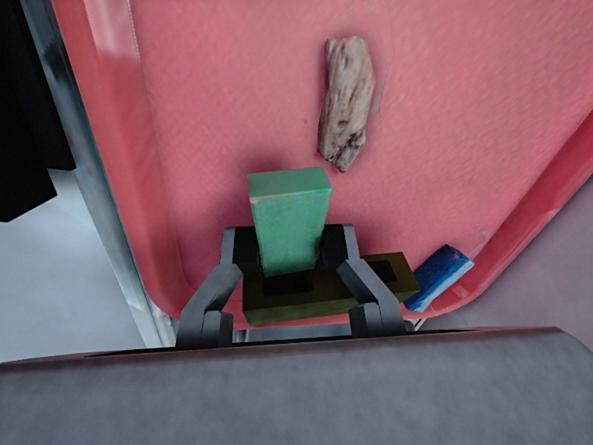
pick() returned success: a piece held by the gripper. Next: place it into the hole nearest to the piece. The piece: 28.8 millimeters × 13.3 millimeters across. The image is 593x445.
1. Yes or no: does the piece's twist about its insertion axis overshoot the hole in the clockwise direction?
No

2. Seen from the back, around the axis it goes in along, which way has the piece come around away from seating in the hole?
Counterclockwise

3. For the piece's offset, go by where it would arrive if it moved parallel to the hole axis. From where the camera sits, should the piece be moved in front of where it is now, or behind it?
in front

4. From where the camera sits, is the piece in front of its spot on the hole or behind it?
behind

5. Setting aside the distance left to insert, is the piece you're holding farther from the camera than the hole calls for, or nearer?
Farther

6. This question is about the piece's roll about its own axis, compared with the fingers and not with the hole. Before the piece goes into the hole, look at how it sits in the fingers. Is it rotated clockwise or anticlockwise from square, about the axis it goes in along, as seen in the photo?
It's rotated anticlockwise from square.

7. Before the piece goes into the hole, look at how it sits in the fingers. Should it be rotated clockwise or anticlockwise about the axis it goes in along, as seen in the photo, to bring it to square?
It should be rotated clockwise.

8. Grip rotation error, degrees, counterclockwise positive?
+8.2°
